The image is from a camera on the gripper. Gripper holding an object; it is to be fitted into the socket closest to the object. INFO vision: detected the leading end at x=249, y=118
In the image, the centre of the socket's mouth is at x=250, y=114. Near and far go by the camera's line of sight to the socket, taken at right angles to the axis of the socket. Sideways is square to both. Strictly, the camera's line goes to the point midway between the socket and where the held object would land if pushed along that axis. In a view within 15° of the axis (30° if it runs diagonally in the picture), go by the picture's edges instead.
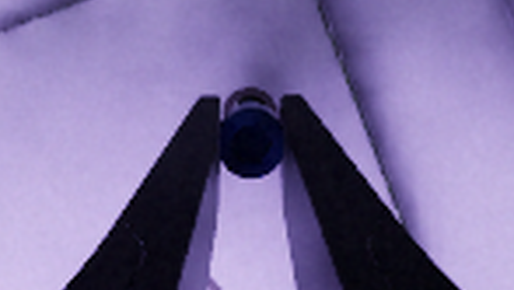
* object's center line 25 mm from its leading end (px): x=248, y=140
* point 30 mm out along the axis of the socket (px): x=233, y=156
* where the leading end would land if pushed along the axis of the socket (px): x=251, y=111
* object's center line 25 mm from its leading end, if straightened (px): x=235, y=154
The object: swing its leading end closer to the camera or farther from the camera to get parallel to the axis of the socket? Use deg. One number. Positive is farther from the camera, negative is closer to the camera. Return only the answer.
-8
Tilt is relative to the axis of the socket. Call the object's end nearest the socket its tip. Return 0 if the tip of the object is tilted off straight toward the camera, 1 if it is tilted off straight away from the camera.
1
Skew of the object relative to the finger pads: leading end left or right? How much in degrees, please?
right, 2 degrees
